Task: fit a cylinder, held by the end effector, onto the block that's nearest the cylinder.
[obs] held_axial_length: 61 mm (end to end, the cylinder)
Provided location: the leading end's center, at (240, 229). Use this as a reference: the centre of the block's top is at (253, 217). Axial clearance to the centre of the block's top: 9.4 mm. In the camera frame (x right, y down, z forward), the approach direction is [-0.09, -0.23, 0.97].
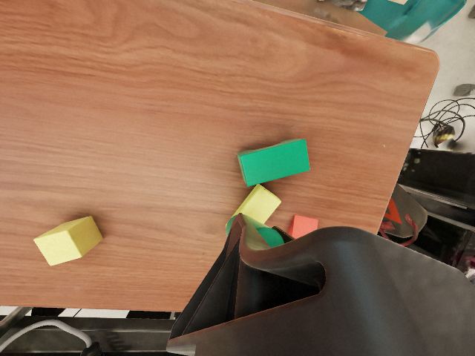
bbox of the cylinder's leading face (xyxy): [225, 213, 254, 244]
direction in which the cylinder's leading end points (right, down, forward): [-0.23, 0.04, 0.97]
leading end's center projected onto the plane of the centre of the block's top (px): (239, 224)
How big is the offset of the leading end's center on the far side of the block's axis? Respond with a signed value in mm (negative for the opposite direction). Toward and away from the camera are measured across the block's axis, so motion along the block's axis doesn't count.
3
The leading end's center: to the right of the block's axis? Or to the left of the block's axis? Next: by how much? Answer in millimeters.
left, 16 mm
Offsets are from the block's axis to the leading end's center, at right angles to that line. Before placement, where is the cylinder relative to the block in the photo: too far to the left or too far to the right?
It's too far to the left.
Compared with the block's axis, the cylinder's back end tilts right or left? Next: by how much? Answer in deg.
right, 12.5°
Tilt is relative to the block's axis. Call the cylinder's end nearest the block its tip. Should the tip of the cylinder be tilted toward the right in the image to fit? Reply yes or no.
yes
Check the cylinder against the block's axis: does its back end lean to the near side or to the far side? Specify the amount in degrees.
near side, 13.1°
